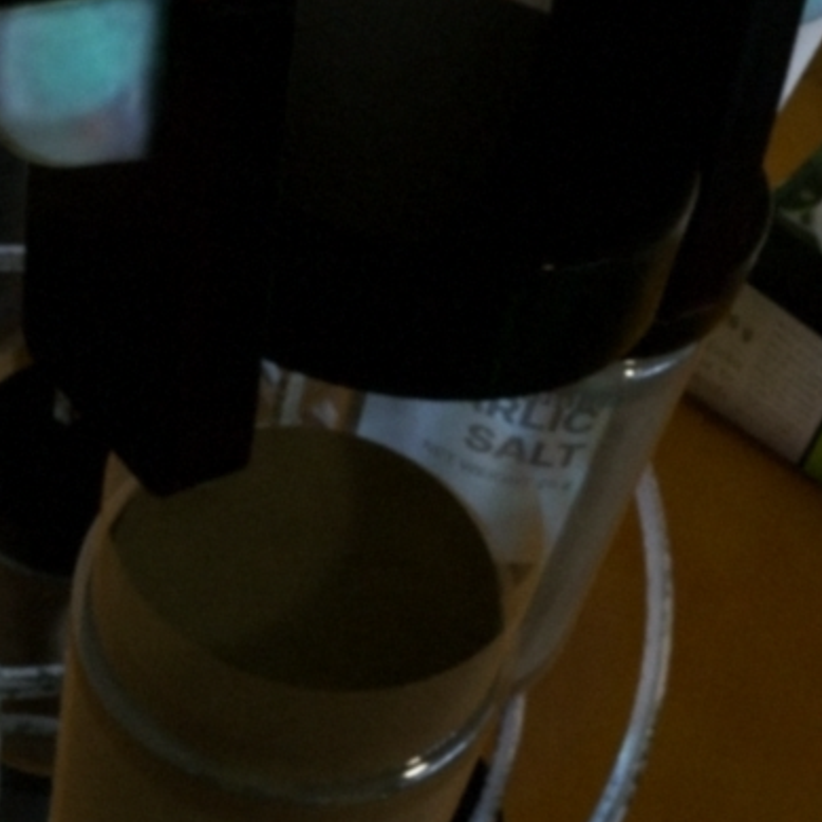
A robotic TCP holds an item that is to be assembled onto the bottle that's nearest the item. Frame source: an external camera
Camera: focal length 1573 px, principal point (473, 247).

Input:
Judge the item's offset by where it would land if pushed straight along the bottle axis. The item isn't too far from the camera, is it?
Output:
Yes, it is.
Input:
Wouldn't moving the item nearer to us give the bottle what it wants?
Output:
Yes
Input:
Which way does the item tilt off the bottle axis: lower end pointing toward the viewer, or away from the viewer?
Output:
Toward
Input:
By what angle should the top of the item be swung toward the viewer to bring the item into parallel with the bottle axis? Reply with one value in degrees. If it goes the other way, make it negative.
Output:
8
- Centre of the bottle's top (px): (309, 574)
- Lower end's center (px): (393, 221)
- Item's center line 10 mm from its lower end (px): (417, 117)
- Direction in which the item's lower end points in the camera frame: [-0.22, 0.81, 0.55]
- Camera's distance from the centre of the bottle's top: 15.2 cm
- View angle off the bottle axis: 36 degrees
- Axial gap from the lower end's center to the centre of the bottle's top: 38.5 mm
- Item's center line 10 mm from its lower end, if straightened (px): (418, 126)
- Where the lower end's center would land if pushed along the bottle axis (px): (317, 508)
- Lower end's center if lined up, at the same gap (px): (387, 286)
